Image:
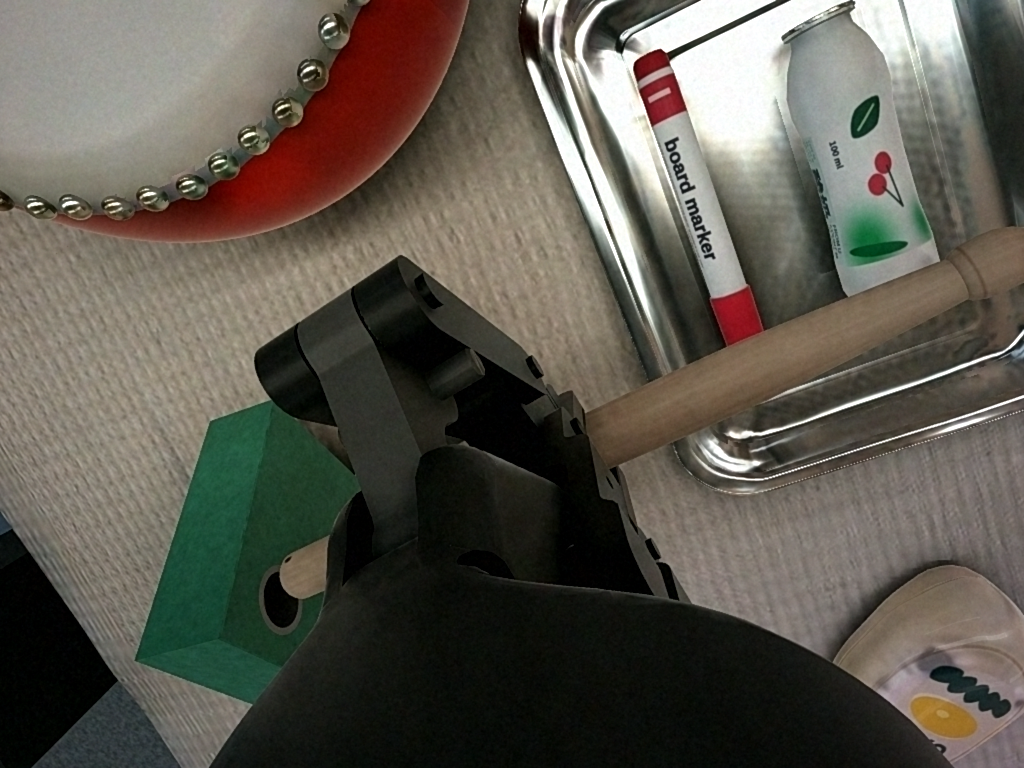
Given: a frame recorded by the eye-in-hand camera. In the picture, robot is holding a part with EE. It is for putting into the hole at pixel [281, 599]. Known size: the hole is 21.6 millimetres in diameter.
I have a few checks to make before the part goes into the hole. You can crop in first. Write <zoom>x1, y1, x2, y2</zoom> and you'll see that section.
<zoom>130, 490, 370, 730</zoom>
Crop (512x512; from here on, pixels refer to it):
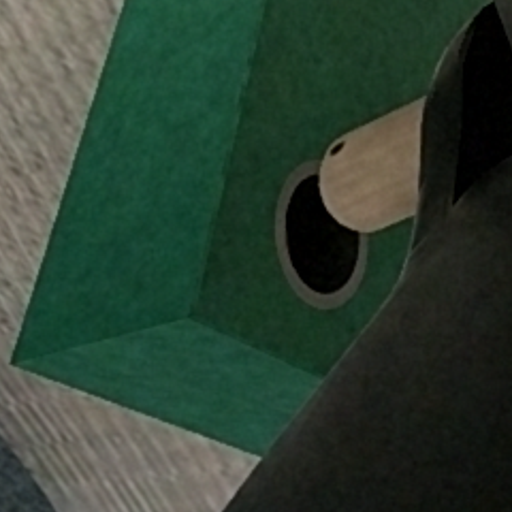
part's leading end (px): (355, 185)
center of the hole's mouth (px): (323, 232)
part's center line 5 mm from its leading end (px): (374, 176)
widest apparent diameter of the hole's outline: 120 px
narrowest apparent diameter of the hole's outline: 74 px
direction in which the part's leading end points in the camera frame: [-0.81, 0.43, 0.40]
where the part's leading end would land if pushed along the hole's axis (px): (253, 213)
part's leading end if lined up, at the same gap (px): (419, 206)
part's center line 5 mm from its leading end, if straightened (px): (380, 177)

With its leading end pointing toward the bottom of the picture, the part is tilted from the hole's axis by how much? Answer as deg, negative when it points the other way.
+6

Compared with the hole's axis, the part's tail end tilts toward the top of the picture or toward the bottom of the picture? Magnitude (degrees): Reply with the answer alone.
up, 6 degrees

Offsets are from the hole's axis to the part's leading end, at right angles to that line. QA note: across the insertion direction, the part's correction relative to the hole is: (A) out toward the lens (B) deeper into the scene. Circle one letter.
B

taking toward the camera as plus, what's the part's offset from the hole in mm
+18.0 mm

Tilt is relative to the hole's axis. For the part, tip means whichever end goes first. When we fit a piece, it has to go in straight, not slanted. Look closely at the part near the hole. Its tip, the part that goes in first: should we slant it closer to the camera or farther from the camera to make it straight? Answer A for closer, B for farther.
A

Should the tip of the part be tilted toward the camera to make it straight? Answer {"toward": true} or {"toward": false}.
{"toward": true}
